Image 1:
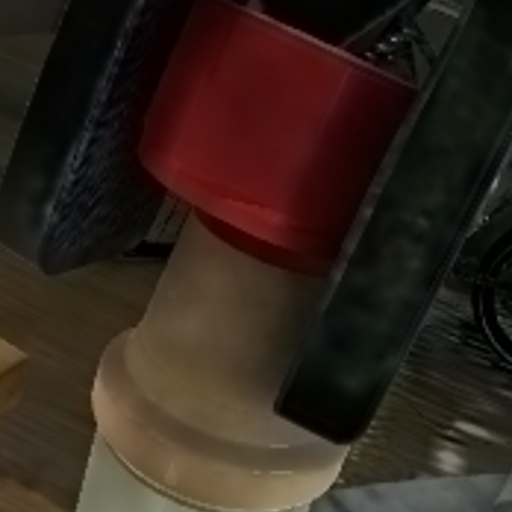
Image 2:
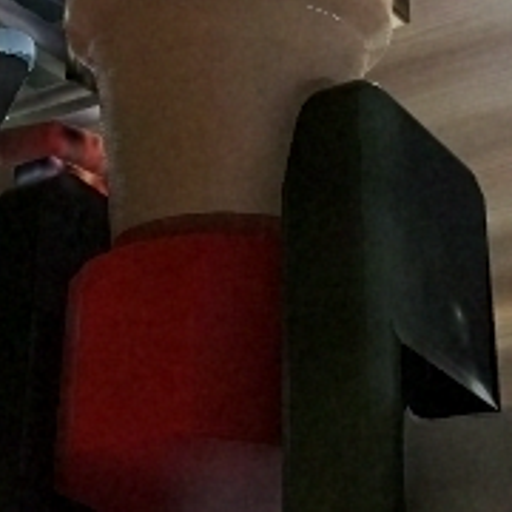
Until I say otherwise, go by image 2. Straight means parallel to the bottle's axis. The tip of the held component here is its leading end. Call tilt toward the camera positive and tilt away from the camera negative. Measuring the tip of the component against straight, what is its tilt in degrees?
-6.7°

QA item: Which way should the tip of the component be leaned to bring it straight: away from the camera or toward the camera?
The tip should be leaned 6.7° toward the camera.

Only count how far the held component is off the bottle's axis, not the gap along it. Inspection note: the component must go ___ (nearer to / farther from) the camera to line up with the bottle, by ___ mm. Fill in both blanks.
Nearer to, 4 mm
